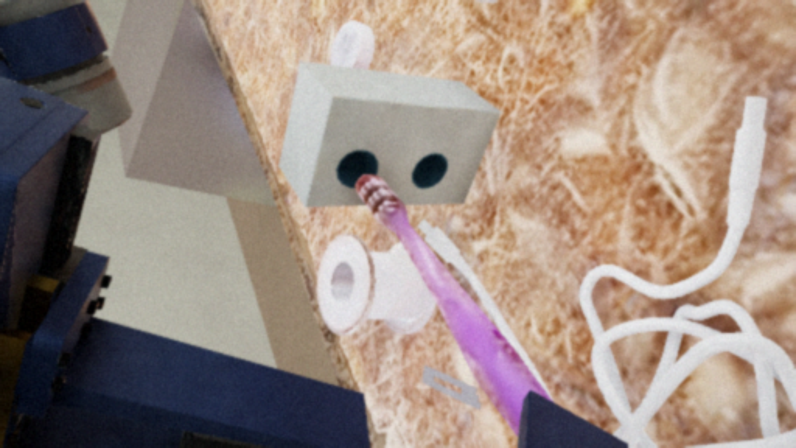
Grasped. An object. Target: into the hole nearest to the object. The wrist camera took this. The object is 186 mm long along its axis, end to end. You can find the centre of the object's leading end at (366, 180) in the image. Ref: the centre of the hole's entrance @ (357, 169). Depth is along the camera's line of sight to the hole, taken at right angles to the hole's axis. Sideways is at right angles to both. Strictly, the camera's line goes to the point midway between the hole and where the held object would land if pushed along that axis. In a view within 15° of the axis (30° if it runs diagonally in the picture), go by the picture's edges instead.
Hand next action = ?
Tilt the object's tail end 3° away from the viewer, pivoting on its leading end. Move the object 4.8 mm toward the viewer. Then push it straight in.
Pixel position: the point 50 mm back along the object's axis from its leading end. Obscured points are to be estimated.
(415, 248)
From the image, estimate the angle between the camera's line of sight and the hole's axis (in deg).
40°
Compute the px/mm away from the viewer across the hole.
1.8
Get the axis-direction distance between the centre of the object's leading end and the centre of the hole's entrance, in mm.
3.5 mm
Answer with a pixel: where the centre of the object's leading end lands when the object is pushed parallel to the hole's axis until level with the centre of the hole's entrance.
(363, 176)
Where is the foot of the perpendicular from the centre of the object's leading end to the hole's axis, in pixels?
(361, 174)
